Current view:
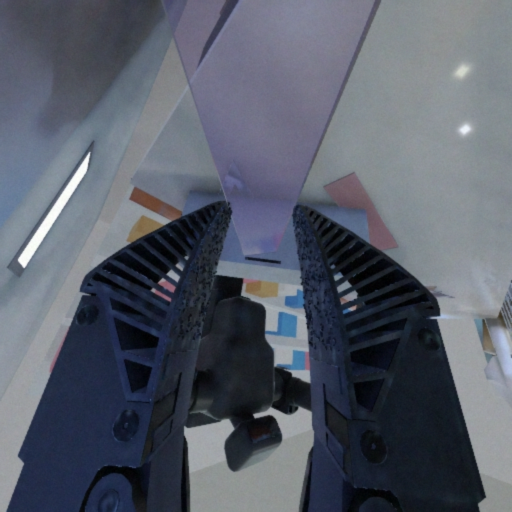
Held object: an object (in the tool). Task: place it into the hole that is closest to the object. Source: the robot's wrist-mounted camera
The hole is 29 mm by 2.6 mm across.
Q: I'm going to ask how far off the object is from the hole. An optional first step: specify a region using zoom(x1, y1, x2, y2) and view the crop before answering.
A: zoom(210, 160, 350, 300)
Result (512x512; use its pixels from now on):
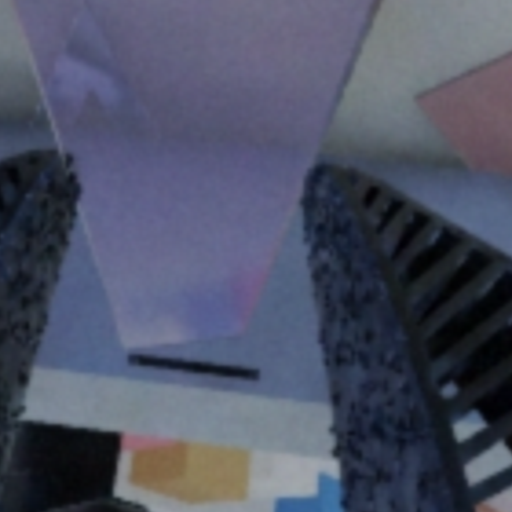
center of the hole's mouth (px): [192, 366]
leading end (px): [183, 342]
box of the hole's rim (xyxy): [135, 355, 250, 378]
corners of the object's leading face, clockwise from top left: [124, 345], [240, 332], [241, 338], [125, 352]
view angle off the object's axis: 13°
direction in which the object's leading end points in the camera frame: [0.01, 0.21, 0.98]
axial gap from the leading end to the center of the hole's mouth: 11 mm
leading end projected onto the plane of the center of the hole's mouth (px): [182, 360]

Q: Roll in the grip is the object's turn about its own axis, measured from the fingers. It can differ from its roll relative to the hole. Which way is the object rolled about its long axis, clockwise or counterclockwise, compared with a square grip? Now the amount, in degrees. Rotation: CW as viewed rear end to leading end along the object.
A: 11° counterclockwise

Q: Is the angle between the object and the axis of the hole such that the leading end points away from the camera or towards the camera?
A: away

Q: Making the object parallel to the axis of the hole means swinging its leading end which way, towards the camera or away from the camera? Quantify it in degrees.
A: 11° towards

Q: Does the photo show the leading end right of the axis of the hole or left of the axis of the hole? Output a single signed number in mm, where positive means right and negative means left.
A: -3

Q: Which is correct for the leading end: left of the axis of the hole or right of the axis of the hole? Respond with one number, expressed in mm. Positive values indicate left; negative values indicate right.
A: +3

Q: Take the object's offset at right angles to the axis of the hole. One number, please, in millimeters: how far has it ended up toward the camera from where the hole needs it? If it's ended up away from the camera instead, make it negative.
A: -2 mm

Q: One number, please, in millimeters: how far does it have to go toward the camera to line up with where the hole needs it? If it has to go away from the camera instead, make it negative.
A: +2 mm

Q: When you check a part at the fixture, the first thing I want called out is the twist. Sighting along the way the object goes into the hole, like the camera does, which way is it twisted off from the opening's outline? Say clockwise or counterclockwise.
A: counterclockwise

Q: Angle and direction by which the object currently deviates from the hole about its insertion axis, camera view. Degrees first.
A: 15° counterclockwise
